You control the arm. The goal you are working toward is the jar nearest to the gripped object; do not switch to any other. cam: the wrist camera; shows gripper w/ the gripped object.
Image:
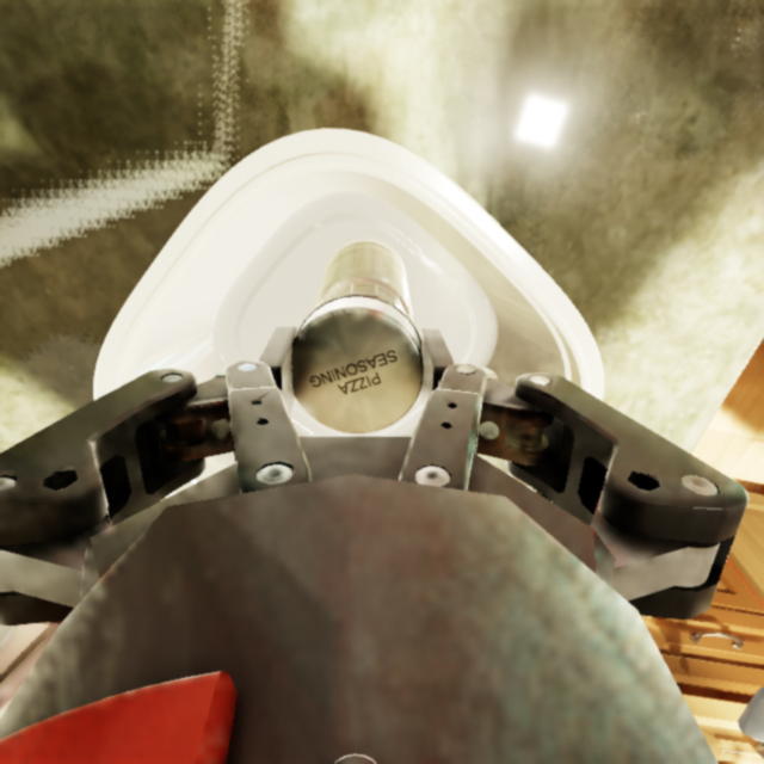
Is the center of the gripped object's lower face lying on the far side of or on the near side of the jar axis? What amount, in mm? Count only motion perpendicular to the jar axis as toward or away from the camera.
Near side, 2.4 mm
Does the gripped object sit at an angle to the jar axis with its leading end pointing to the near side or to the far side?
Far side
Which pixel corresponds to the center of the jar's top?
(361, 337)
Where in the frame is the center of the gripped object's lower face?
(358, 358)
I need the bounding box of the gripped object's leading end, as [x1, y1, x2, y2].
[293, 294, 423, 417]
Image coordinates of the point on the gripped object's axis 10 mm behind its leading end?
(356, 368)
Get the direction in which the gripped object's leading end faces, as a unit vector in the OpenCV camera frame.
[0.02, -0.38, 0.93]
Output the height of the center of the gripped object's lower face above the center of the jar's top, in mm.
24.5 mm
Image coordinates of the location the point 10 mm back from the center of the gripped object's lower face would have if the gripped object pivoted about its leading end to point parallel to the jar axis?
(357, 371)
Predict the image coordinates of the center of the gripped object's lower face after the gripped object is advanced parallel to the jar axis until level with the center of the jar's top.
(360, 331)
